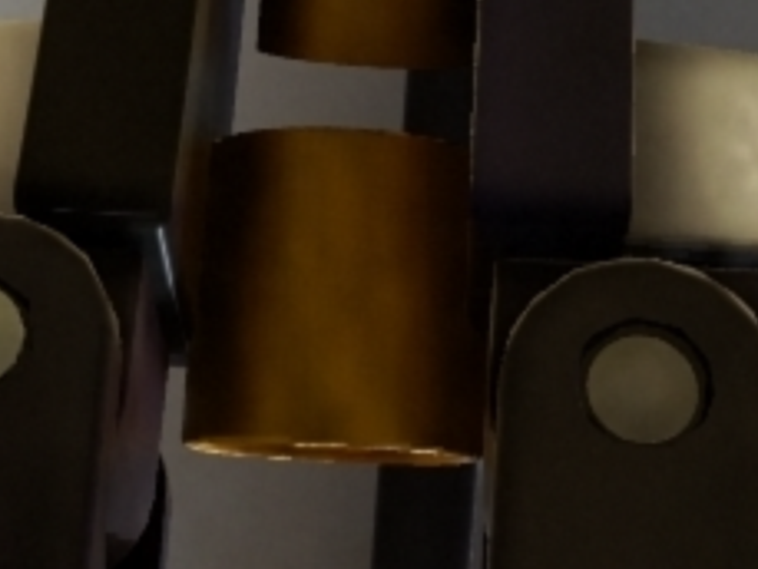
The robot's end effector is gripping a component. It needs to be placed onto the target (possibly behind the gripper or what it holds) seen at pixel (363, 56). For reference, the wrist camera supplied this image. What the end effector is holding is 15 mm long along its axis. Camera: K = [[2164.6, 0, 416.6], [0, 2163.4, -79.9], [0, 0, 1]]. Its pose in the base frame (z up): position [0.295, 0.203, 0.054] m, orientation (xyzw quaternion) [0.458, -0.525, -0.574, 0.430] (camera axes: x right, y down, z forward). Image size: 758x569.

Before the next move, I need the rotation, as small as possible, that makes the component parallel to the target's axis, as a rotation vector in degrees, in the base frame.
[-5, -18, 0]

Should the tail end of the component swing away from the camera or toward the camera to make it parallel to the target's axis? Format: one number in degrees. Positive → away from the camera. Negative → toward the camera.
19

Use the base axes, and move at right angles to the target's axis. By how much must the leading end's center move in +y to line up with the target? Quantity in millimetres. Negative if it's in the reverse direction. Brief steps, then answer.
Move right ≈ 0.4 mm, along [-0.23, -0.97, 0.00]
Move away from the camera ≈ 3.5 mm, along [-0.97, 0.23, 0.00]
y: 0.4 × -0.97 + 3.5 × 0.23 = 0.4 mm
=> 0.4

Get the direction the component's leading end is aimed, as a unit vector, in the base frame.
[-0.31, 0.09, -0.95]

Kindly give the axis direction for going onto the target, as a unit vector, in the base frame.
[0.00, 0.00, -1.00]

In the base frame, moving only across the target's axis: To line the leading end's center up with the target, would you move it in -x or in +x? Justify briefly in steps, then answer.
Move right ≈ 0.4 mm, along [-0.23, -0.97, 0.00]
Move away from the camera ≈ 3.5 mm, along [-0.97, 0.23, 0.00]
x: 0.4 × -0.23 + 3.5 × -0.97 = -3.5 mm
=> -x
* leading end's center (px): (349, 154)
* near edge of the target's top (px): (363, 67)
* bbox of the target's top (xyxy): [256, 44, 470, 69]
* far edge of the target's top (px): (364, 47)
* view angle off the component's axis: 79°
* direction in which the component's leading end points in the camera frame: [0.04, -0.96, 0.29]
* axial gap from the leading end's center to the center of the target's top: 4.9 mm
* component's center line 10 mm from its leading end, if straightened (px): (335, 343)
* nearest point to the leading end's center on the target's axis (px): (357, 146)
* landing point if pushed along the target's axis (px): (356, 62)
